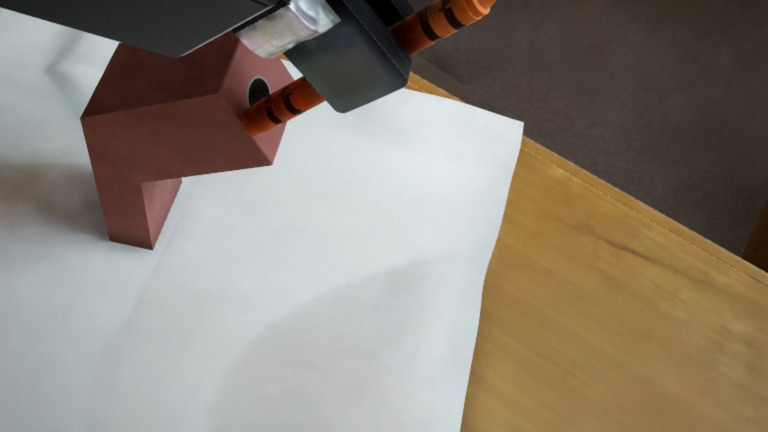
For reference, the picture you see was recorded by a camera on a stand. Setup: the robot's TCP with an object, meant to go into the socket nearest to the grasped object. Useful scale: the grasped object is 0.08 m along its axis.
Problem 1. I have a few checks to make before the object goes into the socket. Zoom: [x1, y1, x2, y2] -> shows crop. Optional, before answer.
[190, 50, 360, 220]
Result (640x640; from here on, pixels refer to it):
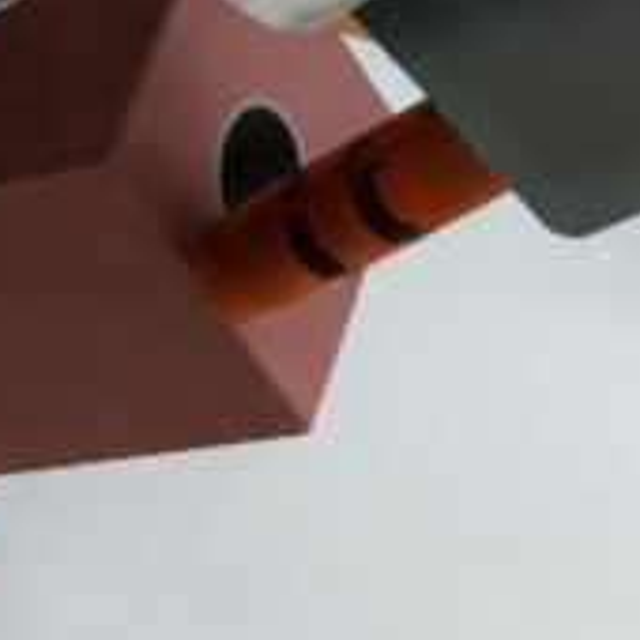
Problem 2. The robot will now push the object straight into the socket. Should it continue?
No. Swing the object's rear end 15° toward the bottom of the picture and 8° further from the camera, pivoting on its leading end. Move the object 6.2 mm toward the top of the picture and 7.8 mm further from the camera. Then push it straight in.
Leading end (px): (232, 273)
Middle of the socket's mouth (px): (262, 181)
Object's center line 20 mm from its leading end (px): (429, 164)
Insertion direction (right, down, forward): [-0.90, 0.09, 0.43]
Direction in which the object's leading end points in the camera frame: [-0.76, 0.32, 0.56]
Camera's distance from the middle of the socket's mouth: 25.7 cm
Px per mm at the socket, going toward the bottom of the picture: 13.6
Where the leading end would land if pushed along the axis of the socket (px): (220, 275)
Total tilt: 17°
